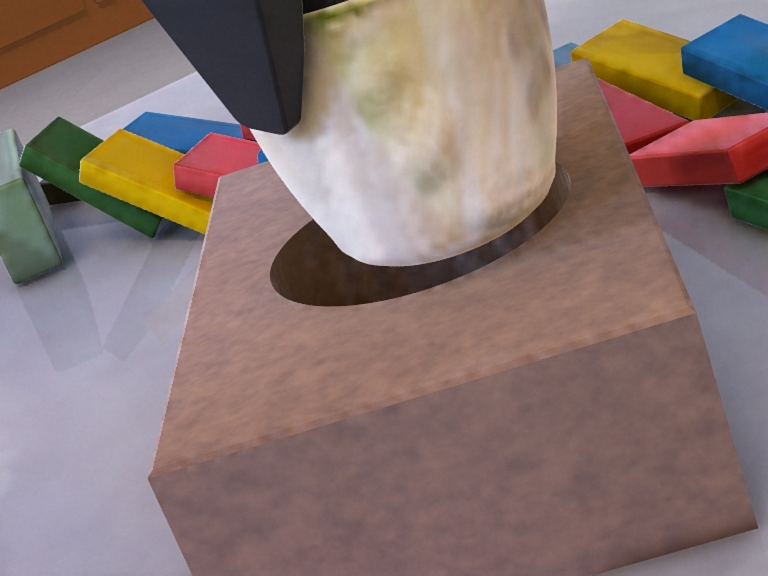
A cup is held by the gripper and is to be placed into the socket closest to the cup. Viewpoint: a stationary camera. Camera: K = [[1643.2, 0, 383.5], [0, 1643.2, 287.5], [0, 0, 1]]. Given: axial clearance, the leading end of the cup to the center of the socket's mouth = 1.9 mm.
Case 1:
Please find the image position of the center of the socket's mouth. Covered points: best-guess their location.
(418, 225)
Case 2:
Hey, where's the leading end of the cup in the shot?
(451, 221)
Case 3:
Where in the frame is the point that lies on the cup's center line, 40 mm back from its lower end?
(376, 15)
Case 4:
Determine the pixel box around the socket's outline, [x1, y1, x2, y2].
[270, 153, 570, 306]
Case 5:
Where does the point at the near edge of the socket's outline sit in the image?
(437, 285)
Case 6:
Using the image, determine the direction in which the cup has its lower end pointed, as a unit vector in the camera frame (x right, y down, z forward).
[0.33, 0.86, 0.38]
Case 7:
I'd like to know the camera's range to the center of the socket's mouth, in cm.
30.4 cm
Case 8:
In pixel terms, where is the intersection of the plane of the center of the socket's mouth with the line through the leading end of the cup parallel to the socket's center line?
(454, 230)
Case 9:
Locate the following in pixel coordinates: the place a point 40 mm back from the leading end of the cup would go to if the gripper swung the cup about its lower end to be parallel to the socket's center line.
(379, 15)
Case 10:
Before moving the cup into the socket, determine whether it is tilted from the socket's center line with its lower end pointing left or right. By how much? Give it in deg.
right, 1°
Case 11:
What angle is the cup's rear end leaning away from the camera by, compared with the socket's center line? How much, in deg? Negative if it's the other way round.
1
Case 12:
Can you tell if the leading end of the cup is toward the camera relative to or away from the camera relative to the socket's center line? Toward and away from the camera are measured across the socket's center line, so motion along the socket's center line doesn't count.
toward
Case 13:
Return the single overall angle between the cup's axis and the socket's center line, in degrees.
1°
